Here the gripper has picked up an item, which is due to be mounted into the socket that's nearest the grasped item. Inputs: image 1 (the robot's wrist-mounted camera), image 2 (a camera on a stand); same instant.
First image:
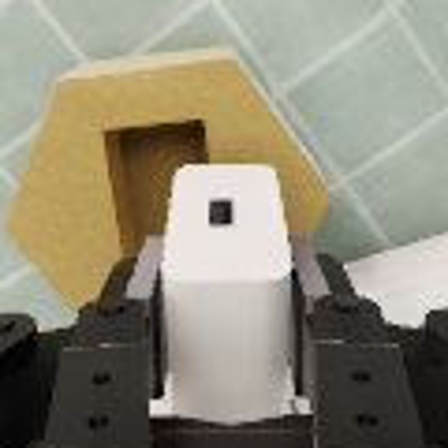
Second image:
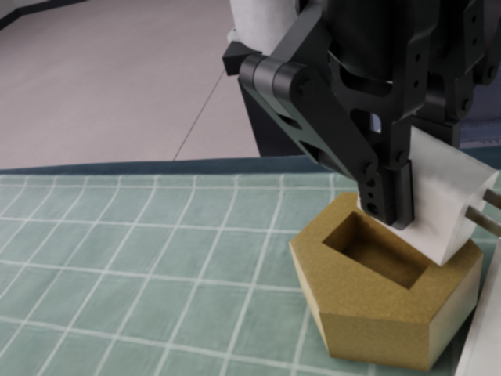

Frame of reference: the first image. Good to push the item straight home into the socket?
Not yet. Swing the item's rear end 11° closer to the camera, pivoting on its leading end. Roll it 5° counterclockwise, as seen from its rear end. Shift the item 1.82 cm left and 0.42 cm closer to the camera. Then guide it straight in.
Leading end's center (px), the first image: (226, 243)
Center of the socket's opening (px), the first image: (164, 213)
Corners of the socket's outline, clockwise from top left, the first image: (101, 130), (203, 118), (224, 291), (129, 300)
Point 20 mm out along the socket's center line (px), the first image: (157, 239)
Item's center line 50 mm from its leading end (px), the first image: (228, 377)
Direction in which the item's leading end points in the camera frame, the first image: [0.02, -0.45, 0.89]
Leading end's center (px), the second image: (411, 224)
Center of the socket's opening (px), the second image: (378, 246)
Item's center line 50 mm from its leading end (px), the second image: (428, 153)
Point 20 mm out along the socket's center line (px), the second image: (375, 219)
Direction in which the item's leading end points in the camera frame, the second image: [0.12, 0.66, 0.74]
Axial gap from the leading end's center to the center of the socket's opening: 0.65 cm
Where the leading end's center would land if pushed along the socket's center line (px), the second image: (411, 232)
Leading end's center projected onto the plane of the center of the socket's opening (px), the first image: (226, 235)
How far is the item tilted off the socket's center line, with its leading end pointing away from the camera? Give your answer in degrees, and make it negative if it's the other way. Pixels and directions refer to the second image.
7
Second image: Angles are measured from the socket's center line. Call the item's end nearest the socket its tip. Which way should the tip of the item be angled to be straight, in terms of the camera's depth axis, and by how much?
Toward the camera, 7°
